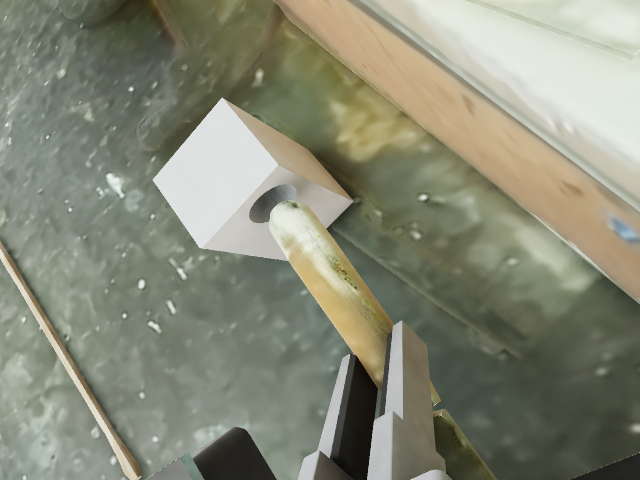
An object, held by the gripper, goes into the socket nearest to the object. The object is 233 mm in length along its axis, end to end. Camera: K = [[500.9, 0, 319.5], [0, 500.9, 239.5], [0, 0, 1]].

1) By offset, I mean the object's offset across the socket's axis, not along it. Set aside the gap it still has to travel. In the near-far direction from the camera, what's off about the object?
It's too near the camera.
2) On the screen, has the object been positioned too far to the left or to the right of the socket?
It has been positioned too far to the right.
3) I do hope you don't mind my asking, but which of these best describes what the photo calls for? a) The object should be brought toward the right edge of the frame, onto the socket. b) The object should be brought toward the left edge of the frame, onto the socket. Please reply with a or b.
b
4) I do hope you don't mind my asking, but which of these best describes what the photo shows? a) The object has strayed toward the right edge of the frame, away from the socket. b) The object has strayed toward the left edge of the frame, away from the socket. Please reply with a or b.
a
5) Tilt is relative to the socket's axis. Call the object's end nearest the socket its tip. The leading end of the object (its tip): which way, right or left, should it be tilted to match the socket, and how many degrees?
Left, 4°
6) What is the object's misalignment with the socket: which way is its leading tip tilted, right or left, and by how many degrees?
Right, 4 degrees
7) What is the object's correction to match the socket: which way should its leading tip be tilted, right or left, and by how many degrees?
Left, 4 degrees
